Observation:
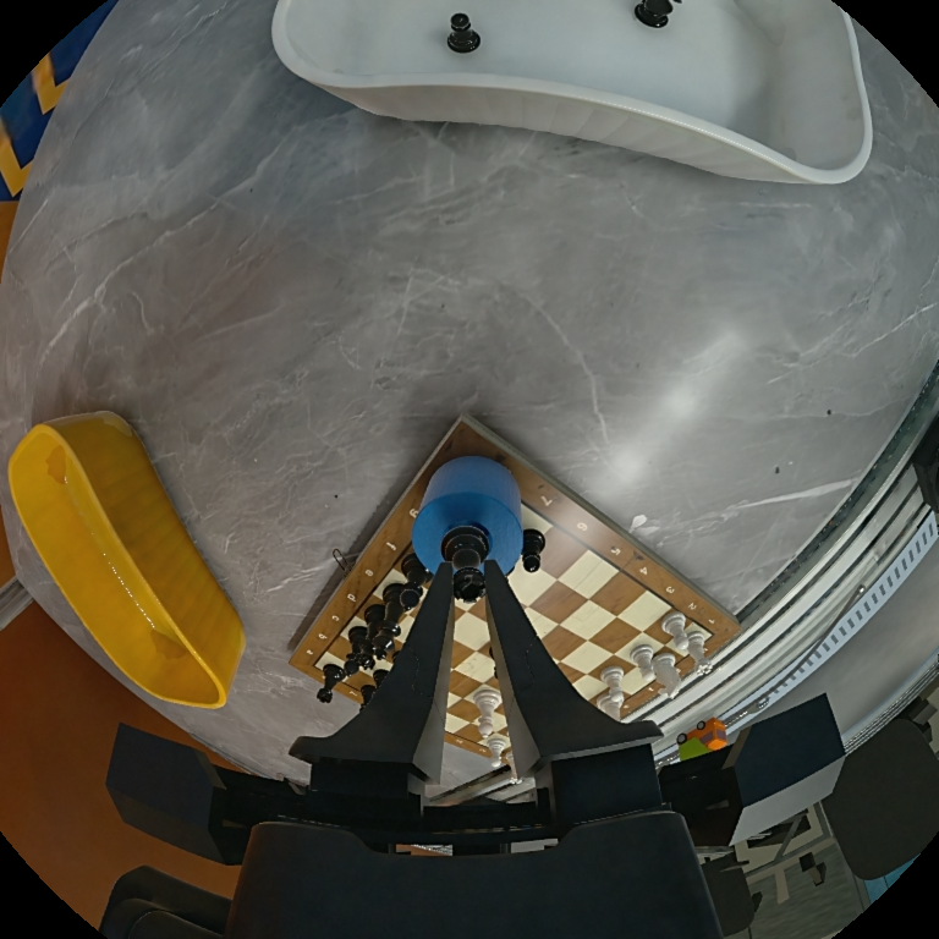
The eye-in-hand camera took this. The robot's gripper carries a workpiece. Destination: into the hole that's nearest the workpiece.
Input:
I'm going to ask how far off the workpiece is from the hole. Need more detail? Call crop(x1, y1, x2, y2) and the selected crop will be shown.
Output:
crop(370, 440, 540, 610)
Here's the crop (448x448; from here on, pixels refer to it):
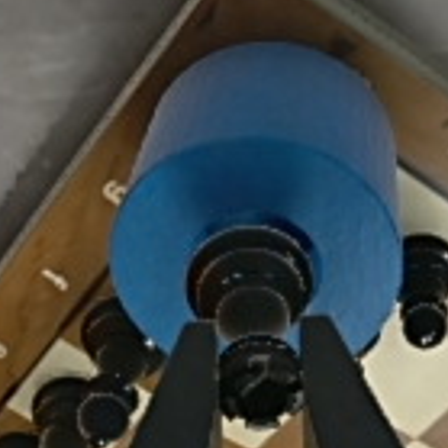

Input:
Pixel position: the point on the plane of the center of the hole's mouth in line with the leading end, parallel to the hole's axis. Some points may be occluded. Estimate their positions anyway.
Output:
[255, 234]

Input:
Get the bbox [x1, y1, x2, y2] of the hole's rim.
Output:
[186, 211, 322, 324]

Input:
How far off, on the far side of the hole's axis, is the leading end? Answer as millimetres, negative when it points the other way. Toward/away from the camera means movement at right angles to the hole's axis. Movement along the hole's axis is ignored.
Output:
-7

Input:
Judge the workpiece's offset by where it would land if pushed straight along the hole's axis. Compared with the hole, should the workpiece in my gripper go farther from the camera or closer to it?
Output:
It should go farther from the camera.

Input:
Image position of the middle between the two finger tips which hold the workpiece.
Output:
[249, 338]

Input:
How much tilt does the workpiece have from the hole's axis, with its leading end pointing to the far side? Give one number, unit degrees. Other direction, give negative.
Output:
+3.7

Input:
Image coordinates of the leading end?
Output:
[248, 278]

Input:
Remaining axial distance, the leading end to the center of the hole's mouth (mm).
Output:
12 mm

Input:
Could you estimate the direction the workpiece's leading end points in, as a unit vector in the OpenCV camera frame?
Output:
[-0.06, -0.35, 0.93]

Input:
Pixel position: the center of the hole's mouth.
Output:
[254, 269]

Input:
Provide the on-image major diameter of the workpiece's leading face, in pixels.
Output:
129 px

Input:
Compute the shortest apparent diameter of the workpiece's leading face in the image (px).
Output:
108 px

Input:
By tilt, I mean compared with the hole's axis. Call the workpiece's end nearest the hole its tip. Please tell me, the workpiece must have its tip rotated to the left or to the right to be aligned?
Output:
To the right.

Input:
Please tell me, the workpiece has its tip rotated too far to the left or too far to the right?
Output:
Too far to the left.

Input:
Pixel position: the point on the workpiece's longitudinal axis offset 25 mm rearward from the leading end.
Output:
[259, 382]

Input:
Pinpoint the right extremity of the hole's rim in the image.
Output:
[321, 280]

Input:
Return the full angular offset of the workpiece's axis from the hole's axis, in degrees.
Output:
8.6°
